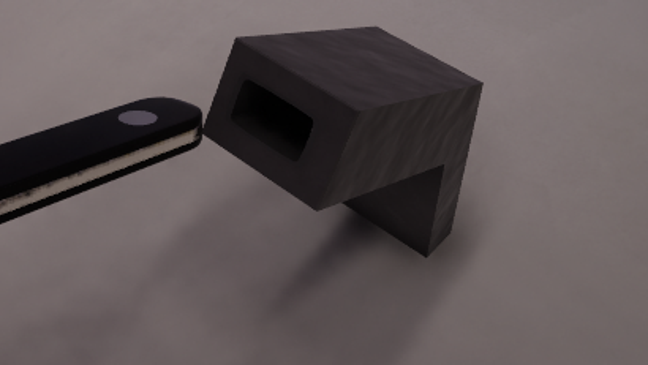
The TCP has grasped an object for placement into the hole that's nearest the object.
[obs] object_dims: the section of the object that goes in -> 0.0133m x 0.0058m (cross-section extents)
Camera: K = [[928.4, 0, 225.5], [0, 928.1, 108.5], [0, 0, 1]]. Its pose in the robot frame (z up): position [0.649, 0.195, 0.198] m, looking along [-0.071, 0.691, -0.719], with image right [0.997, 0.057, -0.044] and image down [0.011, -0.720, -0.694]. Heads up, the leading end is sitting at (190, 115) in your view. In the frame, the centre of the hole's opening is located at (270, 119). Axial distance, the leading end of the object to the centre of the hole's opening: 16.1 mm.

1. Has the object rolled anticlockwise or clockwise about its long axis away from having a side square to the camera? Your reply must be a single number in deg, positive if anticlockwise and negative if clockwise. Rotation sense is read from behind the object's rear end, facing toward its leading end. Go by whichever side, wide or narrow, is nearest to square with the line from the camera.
-30.1
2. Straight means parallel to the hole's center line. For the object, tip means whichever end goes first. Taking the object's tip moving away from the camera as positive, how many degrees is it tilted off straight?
-7.2°
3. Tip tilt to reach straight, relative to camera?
7.2° away from the camera.
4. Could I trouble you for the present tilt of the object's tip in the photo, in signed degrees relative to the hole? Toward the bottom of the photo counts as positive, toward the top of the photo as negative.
-6.7°
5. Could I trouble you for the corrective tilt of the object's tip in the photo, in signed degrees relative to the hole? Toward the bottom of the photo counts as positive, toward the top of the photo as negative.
+6.7°
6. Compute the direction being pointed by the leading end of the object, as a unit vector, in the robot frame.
[0.61, 0.70, -0.37]
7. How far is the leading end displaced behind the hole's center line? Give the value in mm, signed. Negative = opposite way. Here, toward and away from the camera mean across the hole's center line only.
5.0
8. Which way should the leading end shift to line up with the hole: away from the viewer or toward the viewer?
toward
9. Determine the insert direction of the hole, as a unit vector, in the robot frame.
[0.54, 0.66, -0.52]
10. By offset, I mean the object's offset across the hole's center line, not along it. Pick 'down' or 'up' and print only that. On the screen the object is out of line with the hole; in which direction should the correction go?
down
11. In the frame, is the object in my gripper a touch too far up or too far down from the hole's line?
up
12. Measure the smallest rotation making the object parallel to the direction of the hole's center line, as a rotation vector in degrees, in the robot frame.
[-7, 7, 1]
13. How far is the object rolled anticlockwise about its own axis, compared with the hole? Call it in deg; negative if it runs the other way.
13.3
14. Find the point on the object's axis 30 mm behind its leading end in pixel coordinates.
(51, 164)
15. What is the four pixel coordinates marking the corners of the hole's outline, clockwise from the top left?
(244, 76), (316, 119), (297, 165), (228, 120)
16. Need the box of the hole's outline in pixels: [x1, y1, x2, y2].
[228, 76, 316, 165]
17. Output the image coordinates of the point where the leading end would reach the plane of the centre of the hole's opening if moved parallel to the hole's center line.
(245, 105)
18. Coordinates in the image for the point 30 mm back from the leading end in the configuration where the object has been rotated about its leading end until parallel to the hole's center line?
(61, 138)
